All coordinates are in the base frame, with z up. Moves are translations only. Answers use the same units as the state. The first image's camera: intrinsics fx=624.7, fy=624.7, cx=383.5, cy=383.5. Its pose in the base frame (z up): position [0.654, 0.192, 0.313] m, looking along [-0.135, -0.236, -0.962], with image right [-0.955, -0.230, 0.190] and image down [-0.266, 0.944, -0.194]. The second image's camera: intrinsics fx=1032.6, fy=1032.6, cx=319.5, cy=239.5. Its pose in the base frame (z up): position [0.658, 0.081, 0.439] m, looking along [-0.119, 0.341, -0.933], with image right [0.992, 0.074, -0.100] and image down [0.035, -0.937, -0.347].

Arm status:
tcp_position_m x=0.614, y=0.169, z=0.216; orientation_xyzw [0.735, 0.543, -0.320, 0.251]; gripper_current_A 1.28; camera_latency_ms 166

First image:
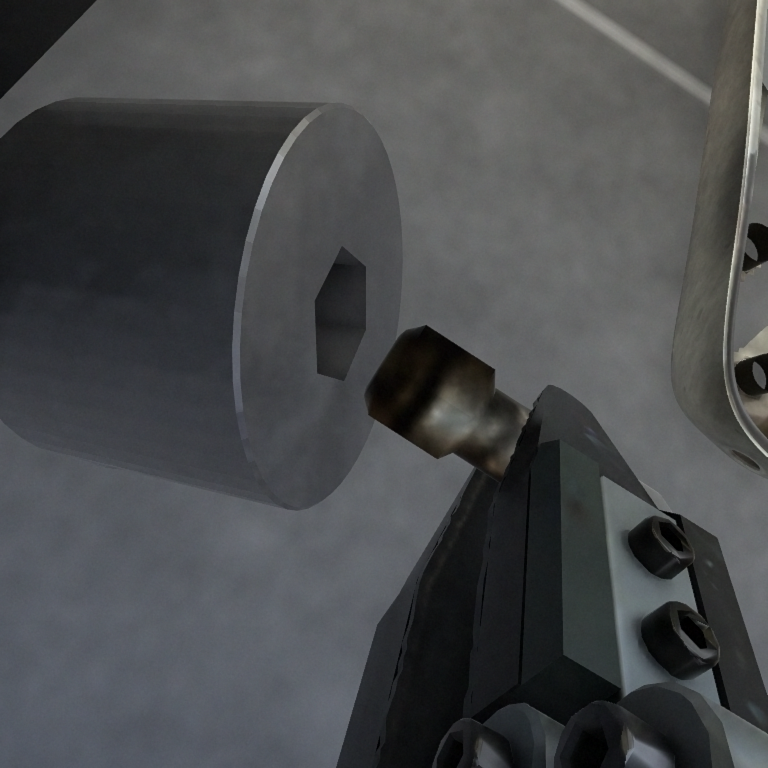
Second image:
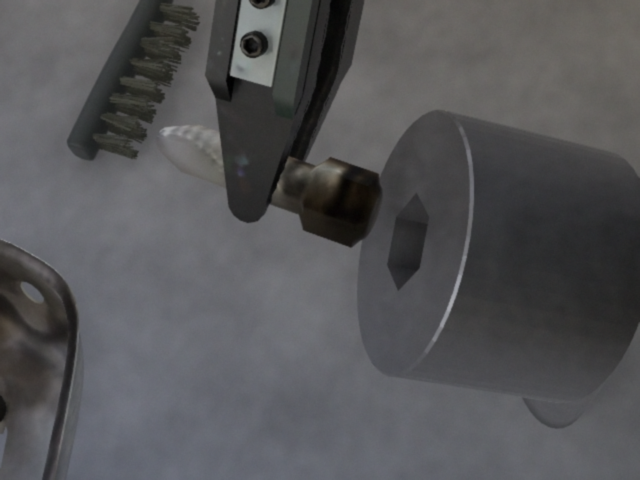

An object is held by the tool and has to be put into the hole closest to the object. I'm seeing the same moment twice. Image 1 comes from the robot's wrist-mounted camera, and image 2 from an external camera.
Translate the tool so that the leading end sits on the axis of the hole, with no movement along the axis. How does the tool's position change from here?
x=0.001, y=-0.006, z=0.001
